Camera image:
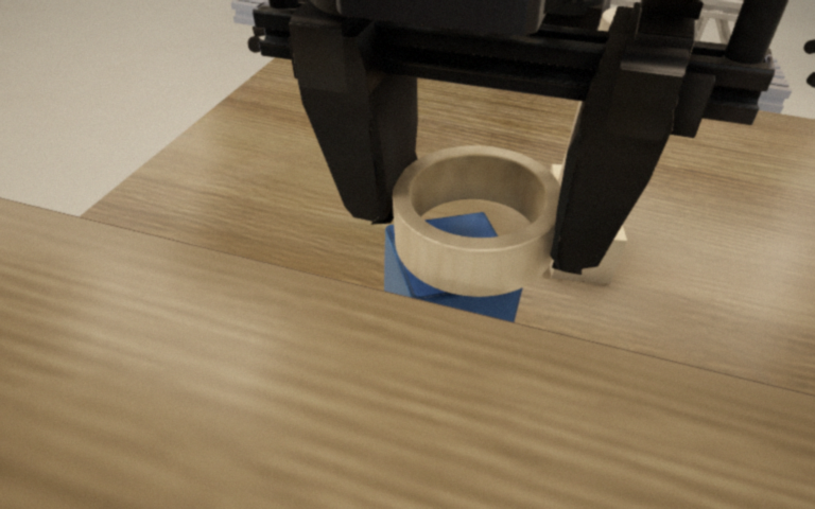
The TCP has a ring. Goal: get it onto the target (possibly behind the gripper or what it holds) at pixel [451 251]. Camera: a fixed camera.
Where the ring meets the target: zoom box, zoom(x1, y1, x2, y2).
zoom(390, 60, 670, 340)
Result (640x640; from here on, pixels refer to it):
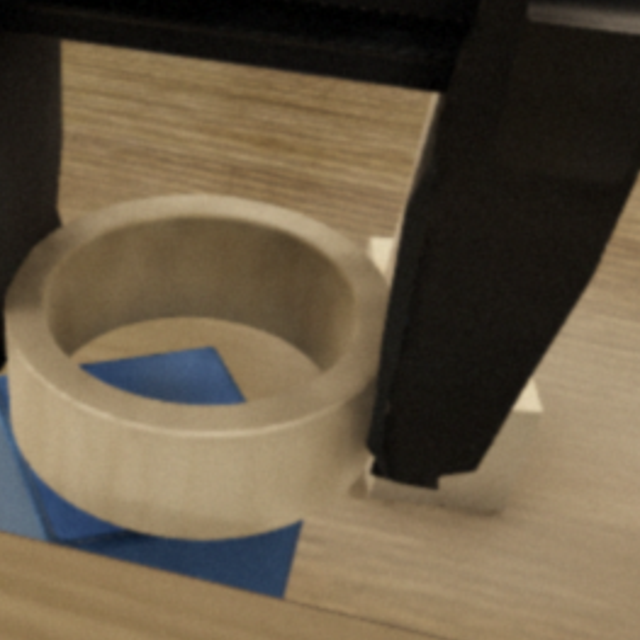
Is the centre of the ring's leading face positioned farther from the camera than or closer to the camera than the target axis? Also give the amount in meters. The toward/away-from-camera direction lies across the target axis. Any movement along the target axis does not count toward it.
farther, 0.0022 m
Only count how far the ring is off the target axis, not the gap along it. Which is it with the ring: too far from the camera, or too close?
Too far from the camera, 2.2 mm.
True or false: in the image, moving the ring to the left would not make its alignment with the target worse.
True
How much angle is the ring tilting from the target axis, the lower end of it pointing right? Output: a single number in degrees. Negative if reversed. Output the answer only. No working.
+4
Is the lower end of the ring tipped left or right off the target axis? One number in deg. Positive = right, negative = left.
+4
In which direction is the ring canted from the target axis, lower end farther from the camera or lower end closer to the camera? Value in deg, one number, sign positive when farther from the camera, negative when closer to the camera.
+2
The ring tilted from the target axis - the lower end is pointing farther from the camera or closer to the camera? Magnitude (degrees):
farther, 2°
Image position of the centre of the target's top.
[140, 436]
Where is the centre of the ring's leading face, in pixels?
[191, 408]
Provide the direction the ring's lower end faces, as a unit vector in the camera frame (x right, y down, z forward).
[0.03, 0.72, 0.69]
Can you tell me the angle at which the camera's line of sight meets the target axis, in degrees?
49°
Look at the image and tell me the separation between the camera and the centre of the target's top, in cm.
14.7 cm
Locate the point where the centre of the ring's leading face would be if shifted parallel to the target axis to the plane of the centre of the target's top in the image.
[188, 430]
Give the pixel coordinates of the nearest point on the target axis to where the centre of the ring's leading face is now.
[143, 414]
